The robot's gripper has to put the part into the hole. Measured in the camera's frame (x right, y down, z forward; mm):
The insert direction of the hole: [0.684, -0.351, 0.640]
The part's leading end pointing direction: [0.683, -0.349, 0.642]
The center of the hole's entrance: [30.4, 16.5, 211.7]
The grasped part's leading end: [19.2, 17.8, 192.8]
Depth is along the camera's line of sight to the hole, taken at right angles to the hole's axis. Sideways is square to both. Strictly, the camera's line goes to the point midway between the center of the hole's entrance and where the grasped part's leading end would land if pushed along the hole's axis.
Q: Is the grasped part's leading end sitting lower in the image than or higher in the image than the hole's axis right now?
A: Higher

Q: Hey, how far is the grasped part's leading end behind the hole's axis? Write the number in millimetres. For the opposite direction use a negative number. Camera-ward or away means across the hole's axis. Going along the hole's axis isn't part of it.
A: -8

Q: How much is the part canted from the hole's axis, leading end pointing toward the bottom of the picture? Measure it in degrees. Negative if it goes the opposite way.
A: 0
